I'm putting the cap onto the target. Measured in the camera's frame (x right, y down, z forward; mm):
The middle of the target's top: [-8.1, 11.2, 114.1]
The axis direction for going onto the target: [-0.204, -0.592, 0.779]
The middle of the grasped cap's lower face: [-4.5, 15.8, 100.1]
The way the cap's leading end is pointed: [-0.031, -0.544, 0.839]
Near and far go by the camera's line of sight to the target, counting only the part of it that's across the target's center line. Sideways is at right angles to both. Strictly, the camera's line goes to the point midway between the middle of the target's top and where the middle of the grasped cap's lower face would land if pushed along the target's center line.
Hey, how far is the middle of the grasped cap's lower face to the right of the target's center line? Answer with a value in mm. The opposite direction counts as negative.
1.2
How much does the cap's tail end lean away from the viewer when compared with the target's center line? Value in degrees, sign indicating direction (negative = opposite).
-6
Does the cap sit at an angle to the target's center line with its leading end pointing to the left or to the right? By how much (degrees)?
right, 9°
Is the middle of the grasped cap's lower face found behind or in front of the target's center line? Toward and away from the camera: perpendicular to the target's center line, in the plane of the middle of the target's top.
in front
